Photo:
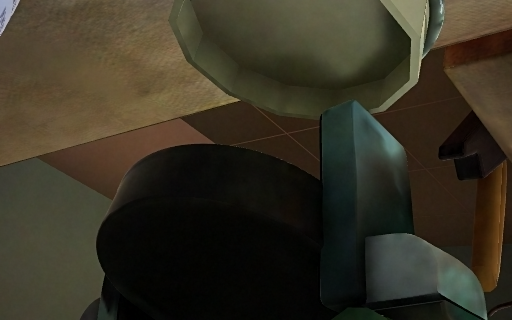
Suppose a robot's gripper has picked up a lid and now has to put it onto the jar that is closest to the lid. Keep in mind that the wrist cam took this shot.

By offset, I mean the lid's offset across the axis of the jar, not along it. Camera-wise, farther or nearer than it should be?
Farther
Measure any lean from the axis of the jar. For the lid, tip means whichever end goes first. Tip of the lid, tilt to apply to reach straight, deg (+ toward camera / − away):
16°
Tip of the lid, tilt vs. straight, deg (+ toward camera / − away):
-16°
